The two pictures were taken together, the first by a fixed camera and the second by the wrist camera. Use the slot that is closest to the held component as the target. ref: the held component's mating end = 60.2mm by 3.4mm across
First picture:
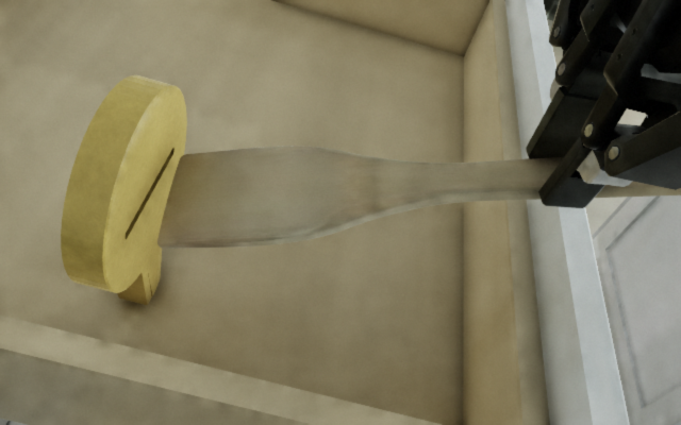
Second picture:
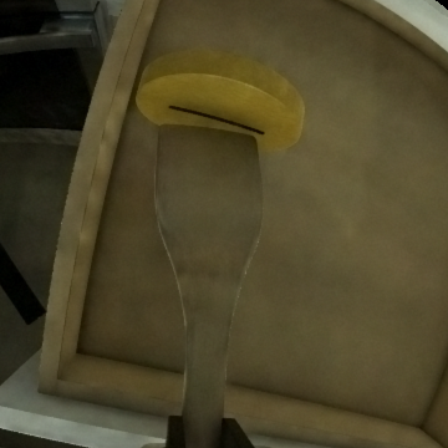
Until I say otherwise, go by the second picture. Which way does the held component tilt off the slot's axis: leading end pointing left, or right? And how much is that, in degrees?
left, 10°

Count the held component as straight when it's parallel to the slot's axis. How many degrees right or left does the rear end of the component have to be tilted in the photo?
10° left.

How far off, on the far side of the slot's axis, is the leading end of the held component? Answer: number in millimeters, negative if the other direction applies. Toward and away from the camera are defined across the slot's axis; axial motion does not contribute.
-2.7

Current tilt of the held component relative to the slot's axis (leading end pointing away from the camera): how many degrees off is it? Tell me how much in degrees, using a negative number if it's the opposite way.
17

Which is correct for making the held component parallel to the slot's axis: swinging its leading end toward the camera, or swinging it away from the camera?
toward

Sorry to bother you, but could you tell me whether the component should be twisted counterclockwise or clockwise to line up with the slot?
Clockwise

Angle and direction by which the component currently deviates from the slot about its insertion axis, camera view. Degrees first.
2° counterclockwise

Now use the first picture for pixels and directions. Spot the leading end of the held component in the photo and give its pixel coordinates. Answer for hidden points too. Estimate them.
[168, 198]

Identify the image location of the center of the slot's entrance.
[151, 190]

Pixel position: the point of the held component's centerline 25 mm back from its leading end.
[219, 195]

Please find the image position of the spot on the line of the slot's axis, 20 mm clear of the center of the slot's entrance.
[191, 201]

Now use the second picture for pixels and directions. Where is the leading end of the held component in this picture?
[208, 128]

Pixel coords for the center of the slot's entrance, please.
[217, 118]

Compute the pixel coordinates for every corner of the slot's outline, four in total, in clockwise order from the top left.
[168, 104], [265, 132], [263, 135], [168, 108]

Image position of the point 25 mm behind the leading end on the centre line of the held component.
[209, 158]

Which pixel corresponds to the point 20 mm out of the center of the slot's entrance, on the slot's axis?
[211, 145]

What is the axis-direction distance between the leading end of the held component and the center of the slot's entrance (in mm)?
9.8 mm

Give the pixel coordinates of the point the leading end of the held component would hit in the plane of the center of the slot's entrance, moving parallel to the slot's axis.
[211, 115]

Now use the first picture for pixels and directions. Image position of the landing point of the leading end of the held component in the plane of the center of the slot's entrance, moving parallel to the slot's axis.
[147, 193]

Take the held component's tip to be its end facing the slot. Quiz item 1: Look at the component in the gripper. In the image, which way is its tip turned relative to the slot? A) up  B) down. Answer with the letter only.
B

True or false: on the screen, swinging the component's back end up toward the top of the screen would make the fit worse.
True
